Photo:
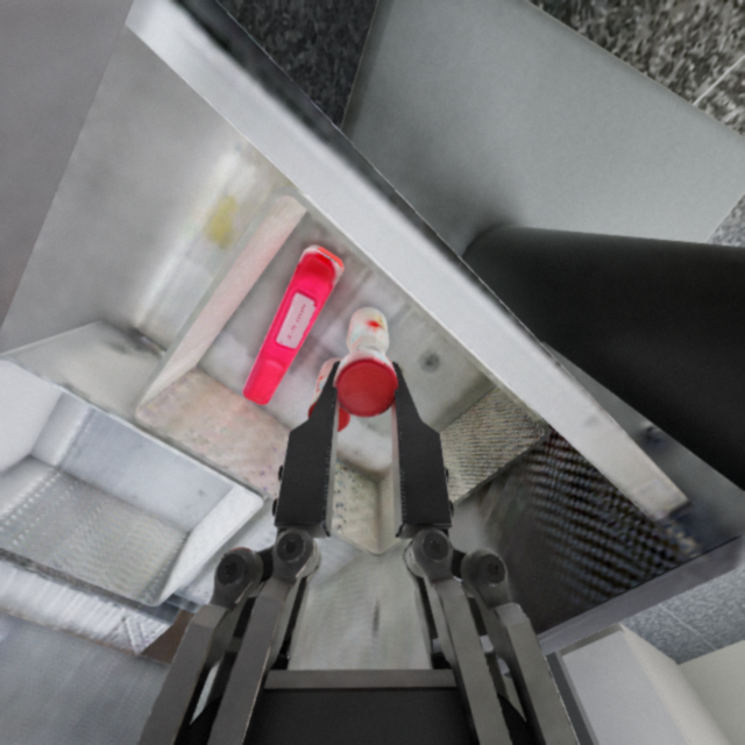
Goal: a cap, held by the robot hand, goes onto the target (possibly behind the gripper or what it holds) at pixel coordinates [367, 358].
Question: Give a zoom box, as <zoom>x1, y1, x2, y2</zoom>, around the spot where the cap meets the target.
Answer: <zoom>270, 260, 440, 430</zoom>
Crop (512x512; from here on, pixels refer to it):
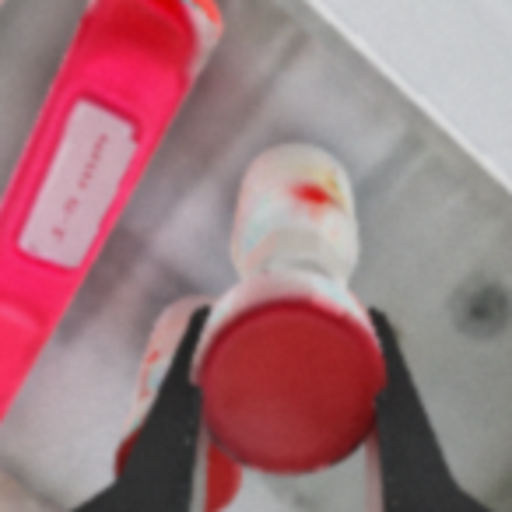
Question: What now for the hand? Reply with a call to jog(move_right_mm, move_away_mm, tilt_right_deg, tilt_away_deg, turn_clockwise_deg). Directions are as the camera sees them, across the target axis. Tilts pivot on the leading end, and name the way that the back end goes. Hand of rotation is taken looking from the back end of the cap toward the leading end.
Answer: jog(0.7, 7.4, 0, 9, 0)
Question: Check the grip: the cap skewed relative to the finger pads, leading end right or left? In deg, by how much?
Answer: 0°
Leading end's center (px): [288, 355]
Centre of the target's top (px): [294, 298]
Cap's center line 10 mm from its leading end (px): [288, 381]
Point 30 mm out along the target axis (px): [293, 389]
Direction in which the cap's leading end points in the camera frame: [-0.02, -0.30, 0.95]
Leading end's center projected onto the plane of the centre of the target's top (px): [291, 256]
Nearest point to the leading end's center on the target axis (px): [293, 405]
